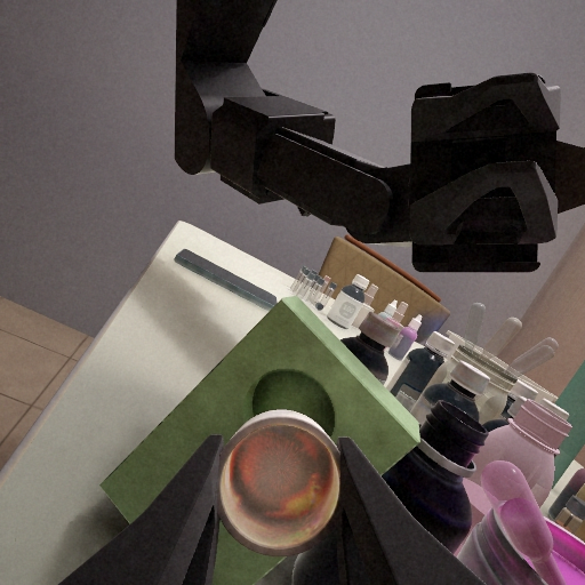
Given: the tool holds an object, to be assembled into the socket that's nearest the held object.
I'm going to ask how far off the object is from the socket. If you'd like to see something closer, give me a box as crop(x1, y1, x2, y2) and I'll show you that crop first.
crop(170, 290, 460, 580)
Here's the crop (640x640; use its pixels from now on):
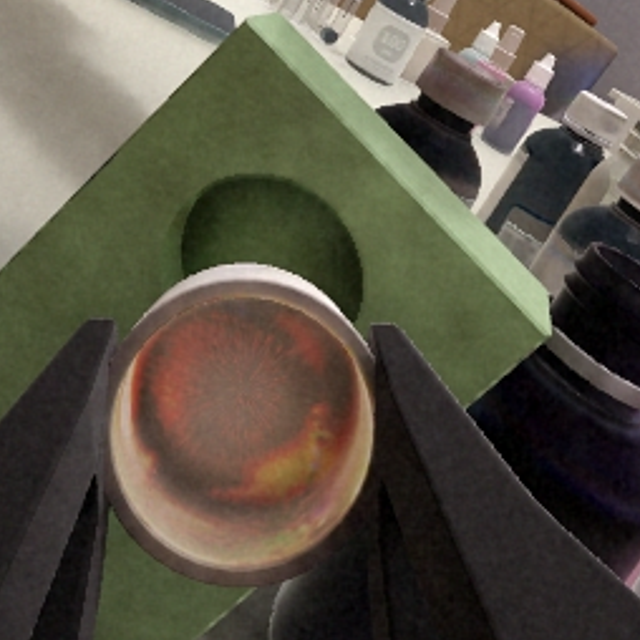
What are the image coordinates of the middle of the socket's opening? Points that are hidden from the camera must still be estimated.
(258, 277)
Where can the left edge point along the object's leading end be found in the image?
(121, 382)
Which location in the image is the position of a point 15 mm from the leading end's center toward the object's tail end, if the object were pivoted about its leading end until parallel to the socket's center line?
(202, 446)
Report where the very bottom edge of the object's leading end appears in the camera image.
(243, 513)
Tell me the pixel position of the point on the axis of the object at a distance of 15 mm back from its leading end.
(243, 428)
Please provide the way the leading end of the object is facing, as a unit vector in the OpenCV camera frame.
[-0.02, 0.10, 0.99]
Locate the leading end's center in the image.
(243, 385)
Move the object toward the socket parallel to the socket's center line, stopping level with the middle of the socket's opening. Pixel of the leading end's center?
(304, 295)
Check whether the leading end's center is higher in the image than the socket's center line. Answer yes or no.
No
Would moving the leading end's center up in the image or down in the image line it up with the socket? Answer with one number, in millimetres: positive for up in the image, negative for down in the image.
2
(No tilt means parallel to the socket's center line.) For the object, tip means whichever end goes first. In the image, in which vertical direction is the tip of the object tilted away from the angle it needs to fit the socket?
Down
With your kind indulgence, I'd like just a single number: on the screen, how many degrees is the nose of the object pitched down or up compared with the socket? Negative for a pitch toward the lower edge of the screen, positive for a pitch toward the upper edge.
-7°
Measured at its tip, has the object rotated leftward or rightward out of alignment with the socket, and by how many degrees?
Leftward, 15°
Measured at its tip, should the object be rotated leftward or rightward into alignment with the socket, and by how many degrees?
Rightward, 15°
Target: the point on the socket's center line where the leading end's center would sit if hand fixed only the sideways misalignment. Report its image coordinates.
(185, 361)
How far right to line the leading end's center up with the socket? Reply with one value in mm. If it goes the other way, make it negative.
-7
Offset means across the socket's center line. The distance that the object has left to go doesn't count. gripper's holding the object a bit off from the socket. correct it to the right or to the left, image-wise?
to the left
